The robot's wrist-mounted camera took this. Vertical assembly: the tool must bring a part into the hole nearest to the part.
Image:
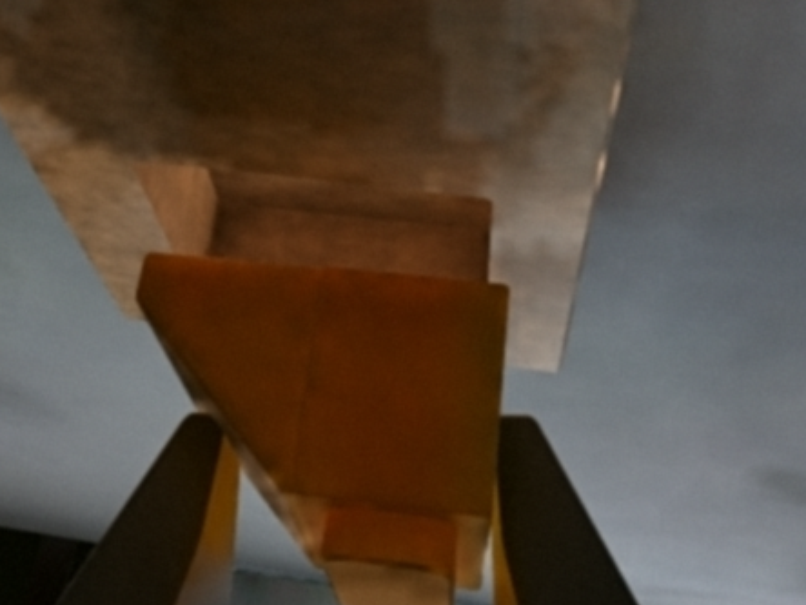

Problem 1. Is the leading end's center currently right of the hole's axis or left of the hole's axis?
Right

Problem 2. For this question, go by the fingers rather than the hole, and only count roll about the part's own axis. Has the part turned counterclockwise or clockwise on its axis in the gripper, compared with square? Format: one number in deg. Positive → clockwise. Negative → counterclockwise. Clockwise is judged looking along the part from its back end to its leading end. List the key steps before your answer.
Across its leading end, its midline runs from (177, 315) to (502, 349)
Square in the fingers, that would run from (177, 315) to (502, 349)
So it's rolled about 0°
Answer: 0

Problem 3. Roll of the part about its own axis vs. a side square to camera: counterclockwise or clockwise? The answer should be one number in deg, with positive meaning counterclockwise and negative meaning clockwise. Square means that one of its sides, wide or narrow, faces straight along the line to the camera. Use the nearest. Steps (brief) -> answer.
Across its leading end, its midline runs from (177, 315) to (502, 349)
Square to the camera, that would run from (174, 308) to (500, 356)
So it's rolled about 7° counterclockwise
Answer: 7

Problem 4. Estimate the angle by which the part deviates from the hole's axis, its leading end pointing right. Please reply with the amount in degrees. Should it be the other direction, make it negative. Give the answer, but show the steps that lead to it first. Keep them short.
Leading end at (336, 332)
20 mm back along its center line: (306, 545)
If it were straight, that would be at (300, 544)
The difference has a component of 5.4 px right
At about 11.31 px/mm, that's 5.4 / 11.31 = 0.5 mm
Its back end leans asin(0.5 / 20) = 1° that way, so its leading end points left
Answer: -1

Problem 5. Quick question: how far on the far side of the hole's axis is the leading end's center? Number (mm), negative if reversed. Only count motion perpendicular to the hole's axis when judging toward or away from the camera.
-11.1

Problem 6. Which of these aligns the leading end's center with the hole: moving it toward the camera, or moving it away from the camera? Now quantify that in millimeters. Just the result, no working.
Away, 11.1 mm

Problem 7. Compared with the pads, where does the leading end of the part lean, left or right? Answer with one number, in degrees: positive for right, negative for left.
6

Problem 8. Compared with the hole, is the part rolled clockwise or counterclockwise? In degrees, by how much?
Clockwise, 1 degree
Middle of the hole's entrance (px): (323, 256)
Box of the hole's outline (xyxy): [129, 160, 492, 336]
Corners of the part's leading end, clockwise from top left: (143, 246), (510, 282), (495, 402), (204, 369)
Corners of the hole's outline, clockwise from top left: (129, 160), (492, 197), (485, 336), (196, 301)
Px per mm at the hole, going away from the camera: 3.6
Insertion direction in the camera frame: [0.17, -0.85, 0.50]
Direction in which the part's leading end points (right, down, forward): [0.14, -0.85, 0.50]
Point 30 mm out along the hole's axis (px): (273, 536)
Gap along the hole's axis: 12.4 mm
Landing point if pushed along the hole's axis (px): (355, 218)
